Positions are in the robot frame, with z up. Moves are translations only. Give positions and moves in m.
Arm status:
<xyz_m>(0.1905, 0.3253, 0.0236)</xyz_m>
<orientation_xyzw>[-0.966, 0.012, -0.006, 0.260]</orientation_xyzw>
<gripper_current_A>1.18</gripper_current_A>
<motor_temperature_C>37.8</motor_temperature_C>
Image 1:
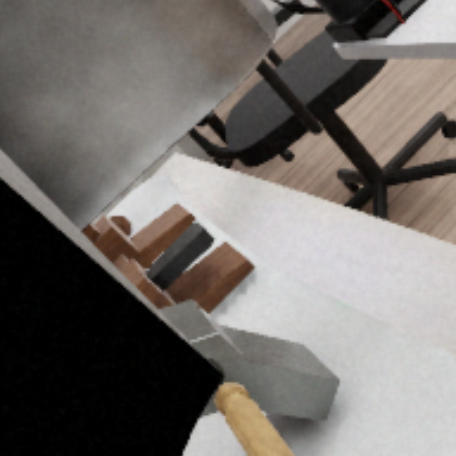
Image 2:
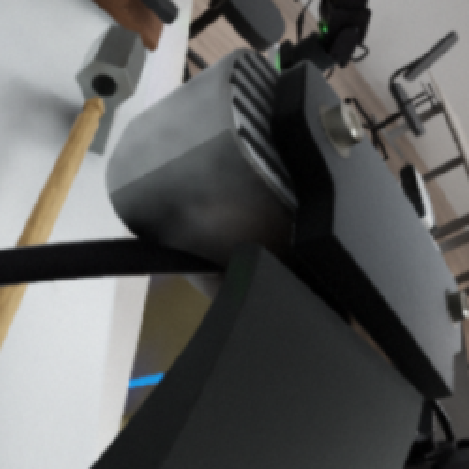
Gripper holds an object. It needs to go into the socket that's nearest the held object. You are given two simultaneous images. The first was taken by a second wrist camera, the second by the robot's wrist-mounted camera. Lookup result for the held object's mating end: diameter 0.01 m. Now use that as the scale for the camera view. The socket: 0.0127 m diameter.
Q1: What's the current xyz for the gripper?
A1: (0.1905, 0.3253, 0.0236)
